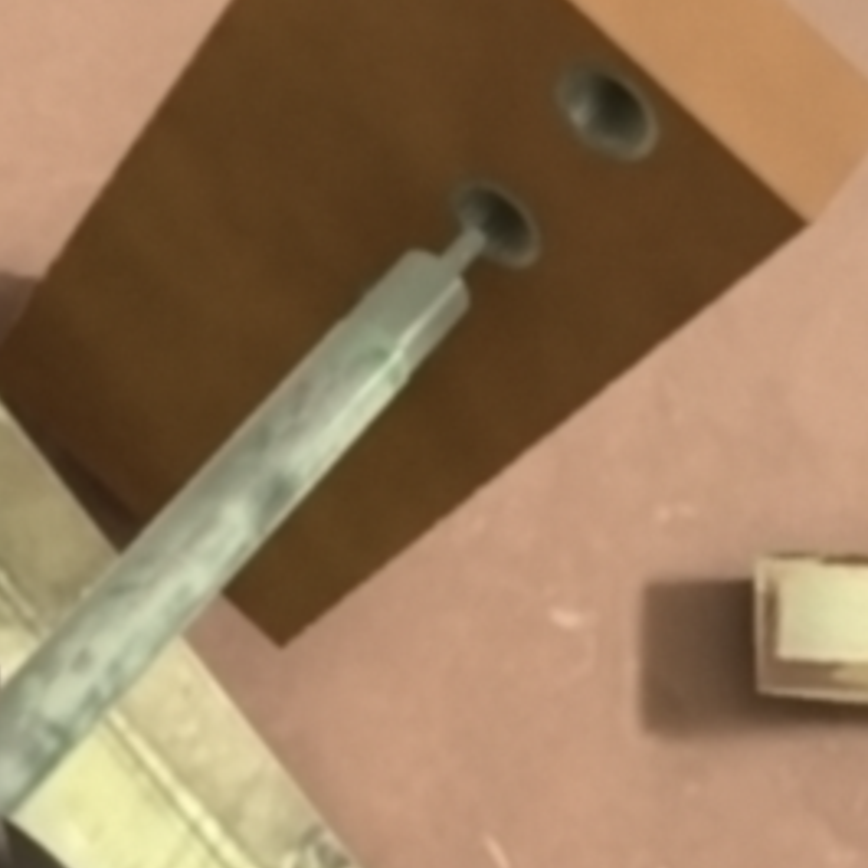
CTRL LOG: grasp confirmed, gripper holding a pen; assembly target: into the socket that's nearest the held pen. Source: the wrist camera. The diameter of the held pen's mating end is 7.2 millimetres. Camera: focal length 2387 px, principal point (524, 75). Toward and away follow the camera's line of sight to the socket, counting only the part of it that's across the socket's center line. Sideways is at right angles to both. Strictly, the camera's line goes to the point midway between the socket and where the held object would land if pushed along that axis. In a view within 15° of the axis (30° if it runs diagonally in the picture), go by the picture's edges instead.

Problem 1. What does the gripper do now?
It's lined up and straight, so push it straight in.
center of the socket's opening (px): (493, 223)
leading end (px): (479, 233)
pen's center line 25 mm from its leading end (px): (314, 414)
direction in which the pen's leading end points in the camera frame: [0.55, -0.57, 0.61]
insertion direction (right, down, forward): [0.53, -0.56, 0.64]
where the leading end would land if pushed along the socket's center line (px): (488, 223)
